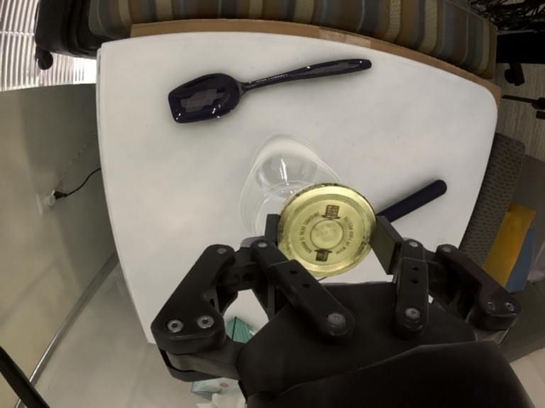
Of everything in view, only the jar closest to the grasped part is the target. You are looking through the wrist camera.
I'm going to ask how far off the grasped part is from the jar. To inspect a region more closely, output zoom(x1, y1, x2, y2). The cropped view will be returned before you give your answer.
zoom(180, 110, 440, 370)
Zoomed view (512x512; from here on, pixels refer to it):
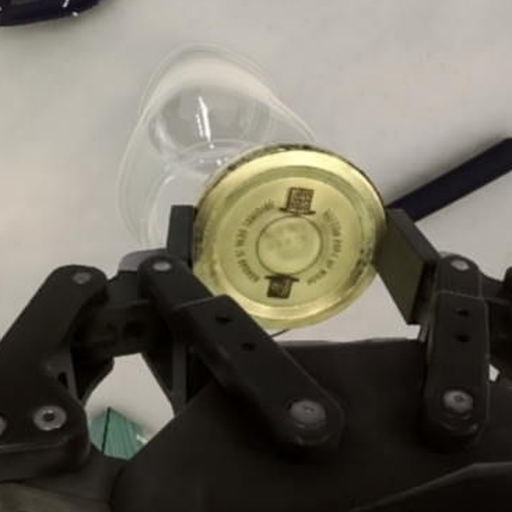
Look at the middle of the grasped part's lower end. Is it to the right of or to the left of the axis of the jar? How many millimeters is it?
right, 20 mm
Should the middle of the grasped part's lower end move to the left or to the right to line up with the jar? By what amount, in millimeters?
left, 20 mm
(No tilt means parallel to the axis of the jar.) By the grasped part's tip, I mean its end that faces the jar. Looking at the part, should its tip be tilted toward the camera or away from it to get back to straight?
toward
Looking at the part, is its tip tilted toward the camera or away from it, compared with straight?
away
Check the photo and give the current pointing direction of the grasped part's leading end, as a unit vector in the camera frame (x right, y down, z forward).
[0.03, -0.36, 0.93]
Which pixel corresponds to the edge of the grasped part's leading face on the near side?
[264, 141]
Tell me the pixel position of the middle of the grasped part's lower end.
[285, 232]
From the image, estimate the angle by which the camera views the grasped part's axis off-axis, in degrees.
28°
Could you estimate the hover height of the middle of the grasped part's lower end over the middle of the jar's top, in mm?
7 mm
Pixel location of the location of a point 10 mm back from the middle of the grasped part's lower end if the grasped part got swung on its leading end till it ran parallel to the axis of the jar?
[291, 248]
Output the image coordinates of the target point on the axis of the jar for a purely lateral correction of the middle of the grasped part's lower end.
[228, 245]
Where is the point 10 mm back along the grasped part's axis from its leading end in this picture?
[290, 246]
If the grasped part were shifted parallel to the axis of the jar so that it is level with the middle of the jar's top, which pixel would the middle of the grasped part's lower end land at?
[282, 223]
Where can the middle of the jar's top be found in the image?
[227, 236]
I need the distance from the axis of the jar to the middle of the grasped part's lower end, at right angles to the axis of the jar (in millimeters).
20 mm
